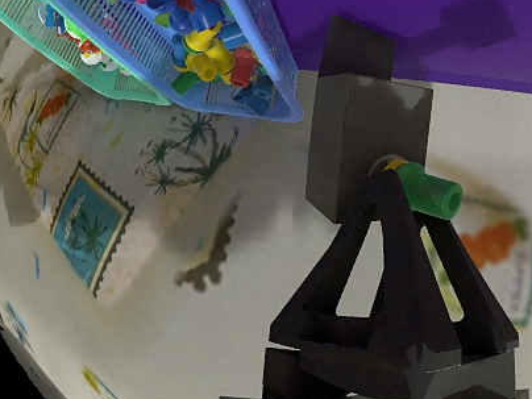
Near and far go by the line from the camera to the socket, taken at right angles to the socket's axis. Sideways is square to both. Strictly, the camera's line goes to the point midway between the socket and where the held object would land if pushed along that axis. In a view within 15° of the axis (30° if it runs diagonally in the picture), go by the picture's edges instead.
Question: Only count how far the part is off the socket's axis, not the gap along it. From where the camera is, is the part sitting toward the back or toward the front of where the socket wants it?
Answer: front

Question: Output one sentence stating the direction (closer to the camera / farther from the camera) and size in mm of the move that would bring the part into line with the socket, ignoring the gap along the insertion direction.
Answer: Move it 6 mm farther from the camera.

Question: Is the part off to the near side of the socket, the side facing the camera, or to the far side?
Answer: near

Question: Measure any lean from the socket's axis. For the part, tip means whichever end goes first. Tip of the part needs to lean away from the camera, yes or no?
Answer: Yes

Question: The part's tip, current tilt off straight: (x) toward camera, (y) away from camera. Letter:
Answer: x
